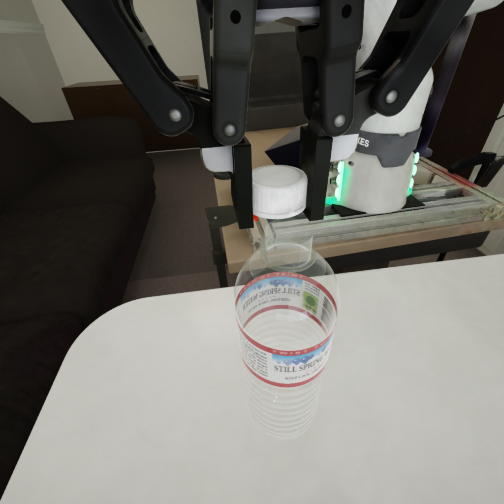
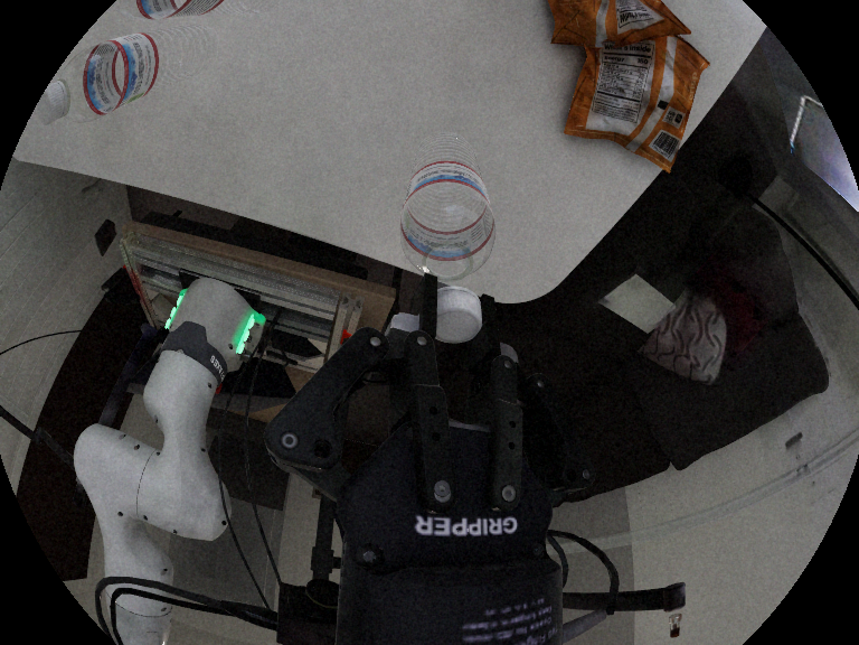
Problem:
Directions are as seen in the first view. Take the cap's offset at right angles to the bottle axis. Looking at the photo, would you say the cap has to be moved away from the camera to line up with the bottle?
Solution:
No

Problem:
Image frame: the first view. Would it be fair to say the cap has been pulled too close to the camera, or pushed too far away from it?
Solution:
pushed

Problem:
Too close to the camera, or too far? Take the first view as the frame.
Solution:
Too far.

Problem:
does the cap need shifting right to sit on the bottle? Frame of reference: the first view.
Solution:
yes
